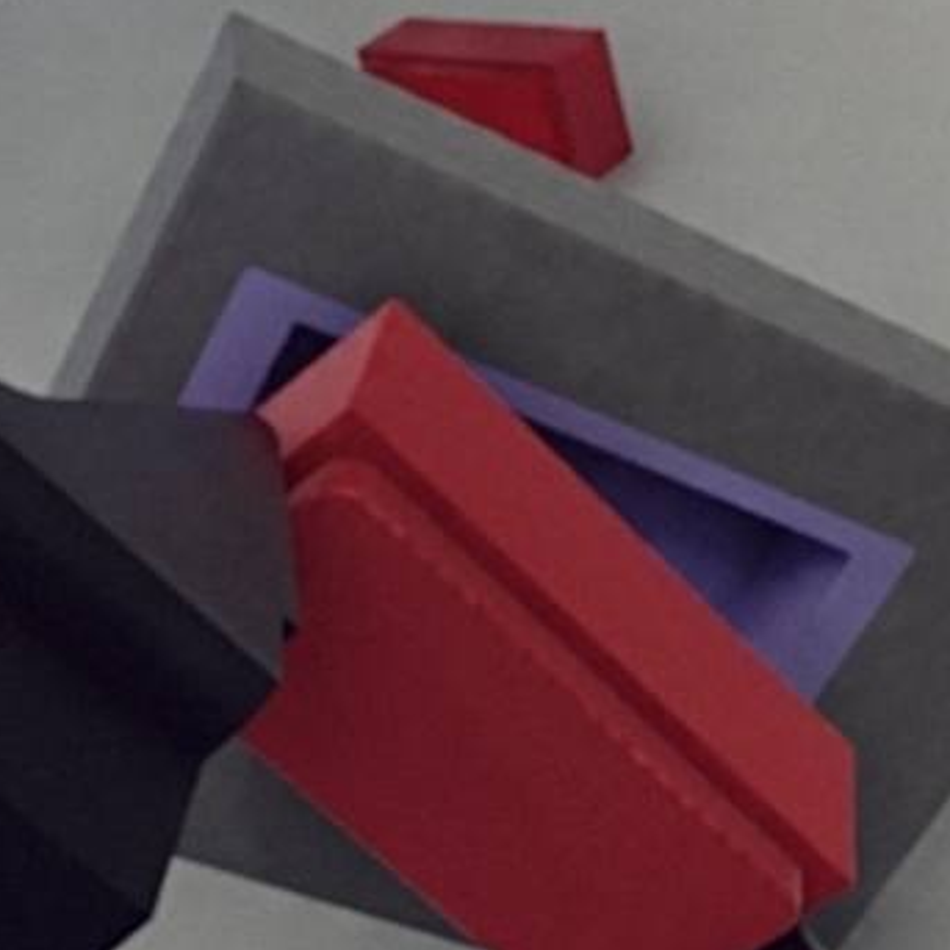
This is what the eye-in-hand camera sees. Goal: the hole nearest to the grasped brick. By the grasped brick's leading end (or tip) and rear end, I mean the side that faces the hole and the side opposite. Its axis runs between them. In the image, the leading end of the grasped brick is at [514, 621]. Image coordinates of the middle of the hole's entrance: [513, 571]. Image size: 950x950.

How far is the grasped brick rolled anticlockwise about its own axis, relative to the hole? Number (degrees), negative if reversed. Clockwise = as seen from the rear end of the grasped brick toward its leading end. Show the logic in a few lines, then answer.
Across its leading end, its midline runs from [274, 395] to [731, 824]
Matched to the hole, that would run from [215, 465] to [797, 769]
So it's rolled about 18° clockwise
Final answer: -18
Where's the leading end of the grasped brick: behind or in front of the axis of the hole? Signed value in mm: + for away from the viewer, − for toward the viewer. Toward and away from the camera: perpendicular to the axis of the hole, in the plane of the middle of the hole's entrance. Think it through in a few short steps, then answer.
Leading end at [514, 621], hole at [513, 571]
Gap along the axis ≈ 14.0 mm
Pushed straight in, it lands at [495, 545]
Its miss has a component of 29.6 px toward the viewer
Scale that way ≈ 8.28 px/mm
Offset = 29.6 / 8.28 = 3.6 mm
Final answer: -3.6
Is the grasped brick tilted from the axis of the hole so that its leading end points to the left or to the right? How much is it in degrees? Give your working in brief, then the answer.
Leading end at [514, 621]
20 mm back along its center line: [483, 755]
If it were straight, that would be at [547, 747]
The difference has a component of 64.0 px to the left
At about 11.5 px/mm, that's 64.0 / 11.5 = 5.6 mm
Its rear end leans asin(5.6 / 20) = 16° that way, so its leading end points to the right
Final answer: 16° right
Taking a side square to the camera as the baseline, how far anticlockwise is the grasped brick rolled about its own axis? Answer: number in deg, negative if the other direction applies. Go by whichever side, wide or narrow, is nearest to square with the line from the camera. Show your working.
Across its leading end, its midline runs from [274, 395] to [731, 824]
Square to the camera, that would run from [189, 545] to [838, 697]
So it's rolled about 36° clockwise
Final answer: -36
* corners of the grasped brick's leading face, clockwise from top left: [161, 488], [395, 296], [855, 749], [615, 895]
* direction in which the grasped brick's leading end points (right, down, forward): [0.11, -0.52, 0.85]
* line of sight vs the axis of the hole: 33°
